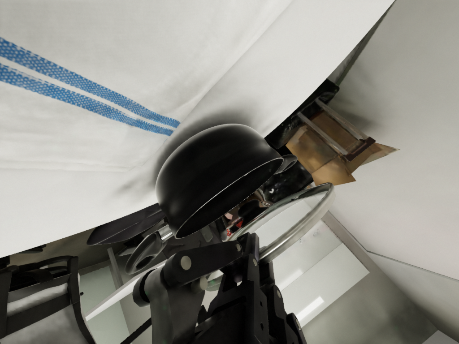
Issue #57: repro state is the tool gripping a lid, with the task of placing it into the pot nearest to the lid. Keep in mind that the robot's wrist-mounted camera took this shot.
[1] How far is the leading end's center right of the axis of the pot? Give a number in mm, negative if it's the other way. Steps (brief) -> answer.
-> Leading end at (245,203), pot at (233,199)
Gap along the axis ≈ 21.1 mm
Pushed straight in, it lands at (238,194)
Its miss has a component of 6.8 px right
Scale that way ≈ 0.52 px/mm
Offset = 6.8 / 0.52 = 13.1 mm
Answer: 13.1
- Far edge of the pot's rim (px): (238,204)
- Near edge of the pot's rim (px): (223,188)
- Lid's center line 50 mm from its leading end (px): (263,228)
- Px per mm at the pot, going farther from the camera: 0.1
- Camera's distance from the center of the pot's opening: 28.3 cm
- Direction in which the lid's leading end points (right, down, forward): [-0.56, -0.77, 0.31]
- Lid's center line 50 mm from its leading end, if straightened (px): (263,228)
